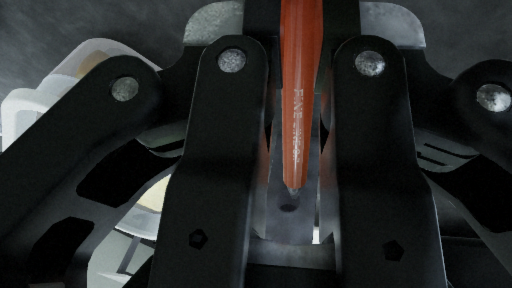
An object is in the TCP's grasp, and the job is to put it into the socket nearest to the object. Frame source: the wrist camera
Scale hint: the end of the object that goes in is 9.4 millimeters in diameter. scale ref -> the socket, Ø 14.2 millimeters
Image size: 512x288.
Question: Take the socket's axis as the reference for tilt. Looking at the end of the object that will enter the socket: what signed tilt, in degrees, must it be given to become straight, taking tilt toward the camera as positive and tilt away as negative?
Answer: -3.6°
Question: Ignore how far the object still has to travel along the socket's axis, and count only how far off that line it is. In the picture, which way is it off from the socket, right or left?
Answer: right
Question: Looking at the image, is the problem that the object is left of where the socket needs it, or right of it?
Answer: It's right of it.
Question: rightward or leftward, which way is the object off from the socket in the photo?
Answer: rightward
